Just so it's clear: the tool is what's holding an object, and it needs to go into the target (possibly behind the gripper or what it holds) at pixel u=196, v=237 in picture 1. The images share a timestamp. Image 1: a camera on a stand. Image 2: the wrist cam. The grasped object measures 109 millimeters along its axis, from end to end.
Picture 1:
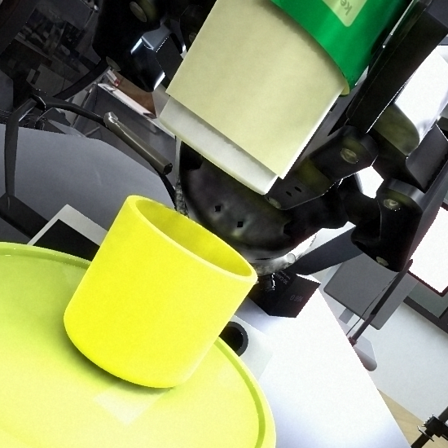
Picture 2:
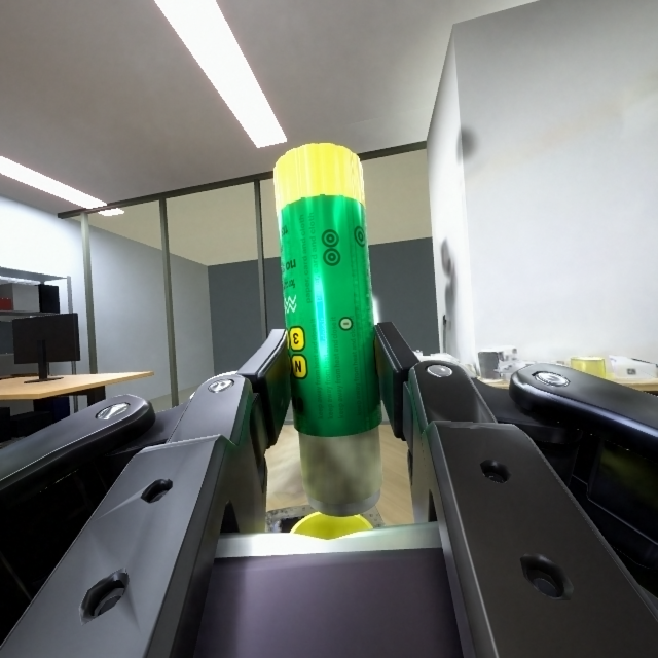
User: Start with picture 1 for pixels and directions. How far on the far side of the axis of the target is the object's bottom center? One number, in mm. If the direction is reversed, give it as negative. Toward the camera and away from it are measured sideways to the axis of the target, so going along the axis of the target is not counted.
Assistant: 1

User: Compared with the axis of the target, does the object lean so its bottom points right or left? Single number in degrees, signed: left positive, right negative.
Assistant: 1

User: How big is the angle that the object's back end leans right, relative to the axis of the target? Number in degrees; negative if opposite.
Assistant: 1
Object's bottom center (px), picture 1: [213, 159]
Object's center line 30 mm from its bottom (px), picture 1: [301, 17]
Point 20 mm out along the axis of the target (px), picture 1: [248, 154]
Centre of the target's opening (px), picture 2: [331, 539]
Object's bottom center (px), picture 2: [343, 493]
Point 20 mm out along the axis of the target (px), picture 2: [327, 479]
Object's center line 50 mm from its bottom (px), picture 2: [331, 345]
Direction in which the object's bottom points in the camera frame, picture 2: [0.08, 1.00, -0.02]
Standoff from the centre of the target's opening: 15 mm
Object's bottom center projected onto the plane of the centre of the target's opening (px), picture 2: [346, 538]
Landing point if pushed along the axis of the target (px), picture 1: [175, 223]
